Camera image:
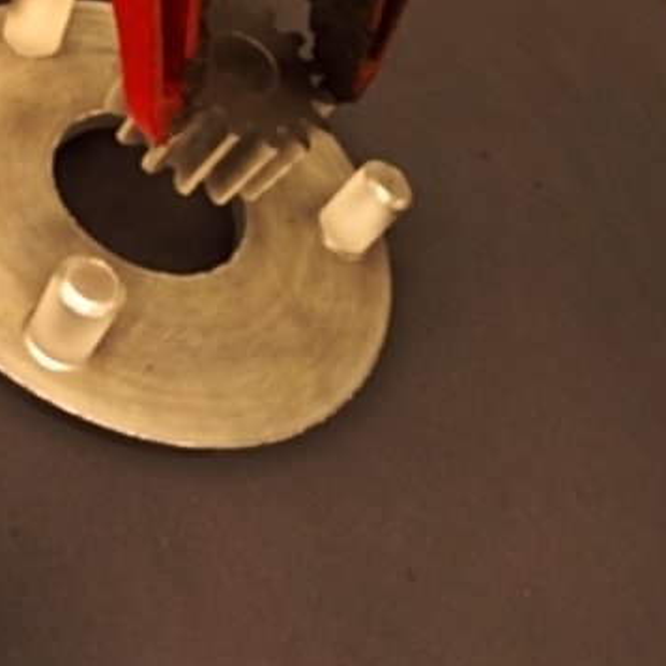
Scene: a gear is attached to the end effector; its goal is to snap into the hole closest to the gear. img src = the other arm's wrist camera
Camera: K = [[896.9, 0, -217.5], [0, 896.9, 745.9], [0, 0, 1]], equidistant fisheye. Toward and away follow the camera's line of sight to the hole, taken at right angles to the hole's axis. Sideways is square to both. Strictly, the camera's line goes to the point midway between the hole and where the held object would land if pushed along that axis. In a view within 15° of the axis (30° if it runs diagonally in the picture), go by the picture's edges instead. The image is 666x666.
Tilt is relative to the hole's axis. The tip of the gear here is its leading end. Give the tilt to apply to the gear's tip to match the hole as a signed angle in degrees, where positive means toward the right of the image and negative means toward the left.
+5°
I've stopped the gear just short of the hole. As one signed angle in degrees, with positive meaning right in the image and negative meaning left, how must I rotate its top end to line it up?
-5°
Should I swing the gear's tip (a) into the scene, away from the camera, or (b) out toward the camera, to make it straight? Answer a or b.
b
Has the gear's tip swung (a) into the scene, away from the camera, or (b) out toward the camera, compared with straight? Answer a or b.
a
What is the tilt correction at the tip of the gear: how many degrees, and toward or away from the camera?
4° toward the camera
